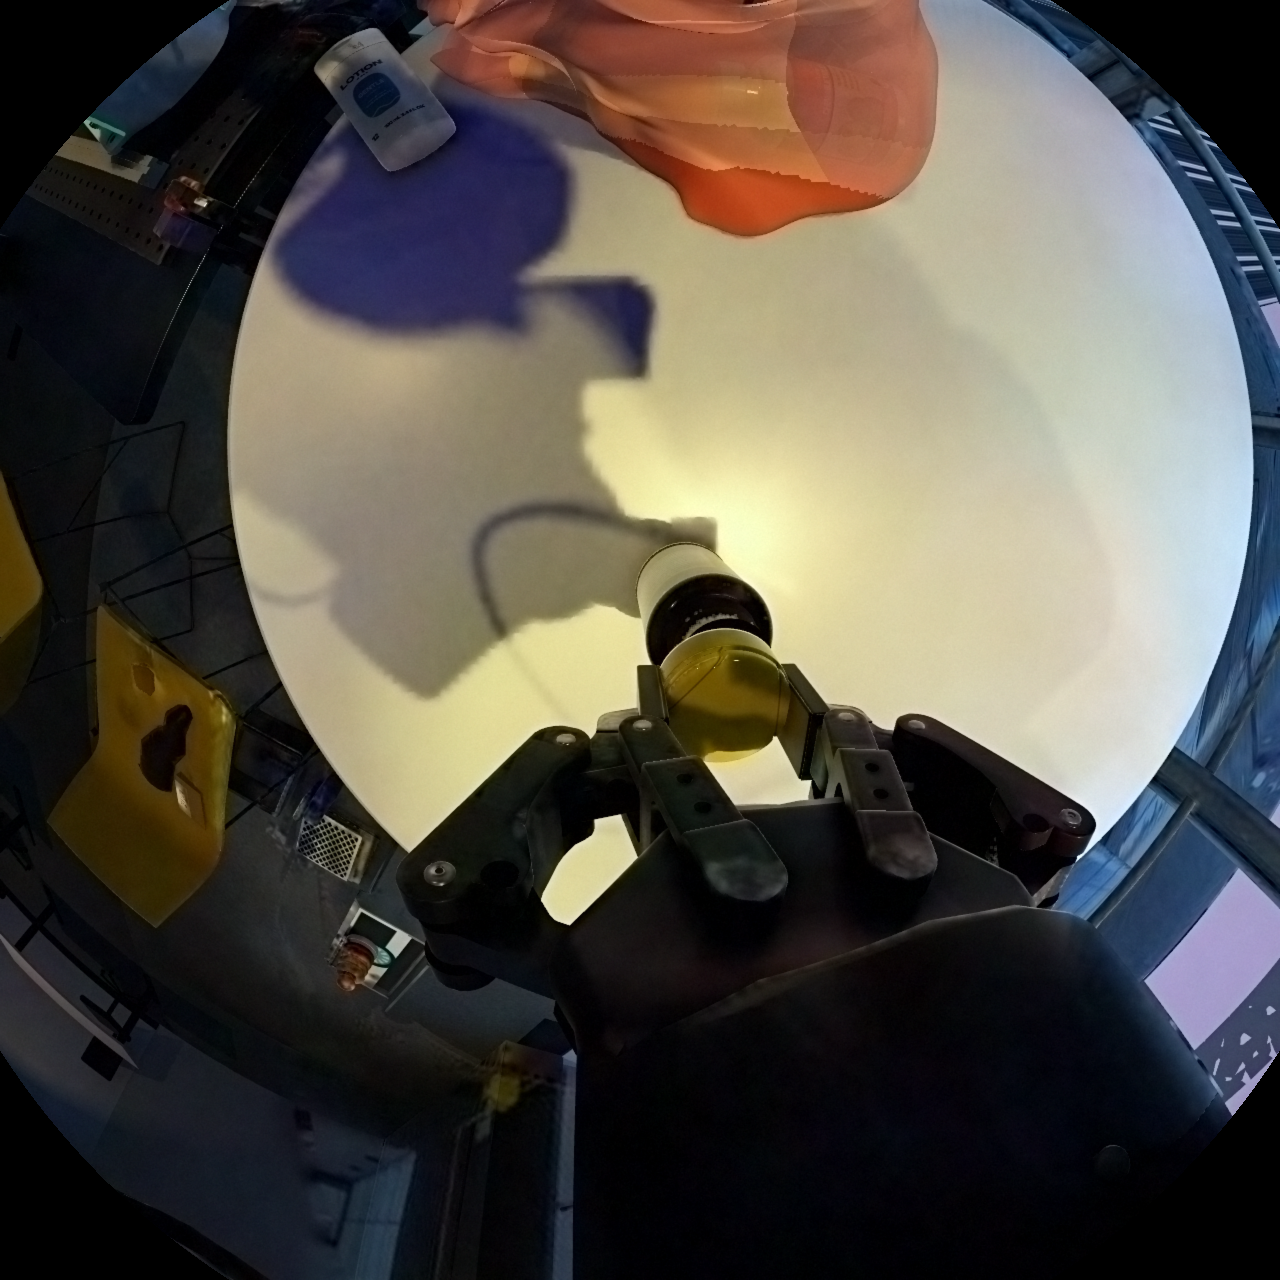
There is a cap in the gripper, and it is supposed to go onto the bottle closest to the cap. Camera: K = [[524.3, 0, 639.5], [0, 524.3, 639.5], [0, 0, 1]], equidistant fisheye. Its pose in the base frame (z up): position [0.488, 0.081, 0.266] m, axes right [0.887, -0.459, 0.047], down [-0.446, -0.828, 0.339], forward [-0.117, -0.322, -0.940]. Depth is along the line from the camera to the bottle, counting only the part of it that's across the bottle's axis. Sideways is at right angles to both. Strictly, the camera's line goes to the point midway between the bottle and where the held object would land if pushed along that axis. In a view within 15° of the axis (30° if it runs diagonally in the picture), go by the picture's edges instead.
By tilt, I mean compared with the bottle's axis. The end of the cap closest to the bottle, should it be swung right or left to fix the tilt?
It should be swung left.

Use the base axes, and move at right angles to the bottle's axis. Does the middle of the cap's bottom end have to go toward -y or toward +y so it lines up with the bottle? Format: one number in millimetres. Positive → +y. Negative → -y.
0

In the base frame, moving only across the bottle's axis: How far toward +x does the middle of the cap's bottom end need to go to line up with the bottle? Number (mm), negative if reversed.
+5

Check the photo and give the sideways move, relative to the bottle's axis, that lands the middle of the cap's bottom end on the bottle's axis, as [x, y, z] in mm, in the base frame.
[4.8, -0.3, 0.0]

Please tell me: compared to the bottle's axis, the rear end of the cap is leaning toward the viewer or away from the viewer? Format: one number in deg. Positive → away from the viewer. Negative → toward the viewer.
+9

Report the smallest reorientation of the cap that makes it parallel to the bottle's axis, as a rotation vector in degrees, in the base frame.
[-9, 4, 0]

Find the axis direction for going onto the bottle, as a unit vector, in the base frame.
[0.00, 0.00, -1.00]

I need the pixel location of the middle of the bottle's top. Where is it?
(725, 665)

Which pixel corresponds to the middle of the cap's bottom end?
(718, 684)

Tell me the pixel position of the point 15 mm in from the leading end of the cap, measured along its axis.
(727, 712)

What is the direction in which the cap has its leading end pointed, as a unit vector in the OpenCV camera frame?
[-0.05, -0.49, 0.87]

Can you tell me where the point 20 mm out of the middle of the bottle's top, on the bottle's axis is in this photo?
(738, 690)

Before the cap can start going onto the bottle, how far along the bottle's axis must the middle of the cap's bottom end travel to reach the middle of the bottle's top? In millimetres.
11 mm

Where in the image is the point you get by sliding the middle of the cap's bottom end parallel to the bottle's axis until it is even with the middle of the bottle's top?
(712, 670)

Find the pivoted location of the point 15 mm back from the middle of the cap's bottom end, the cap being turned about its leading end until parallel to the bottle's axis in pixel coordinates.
(727, 705)
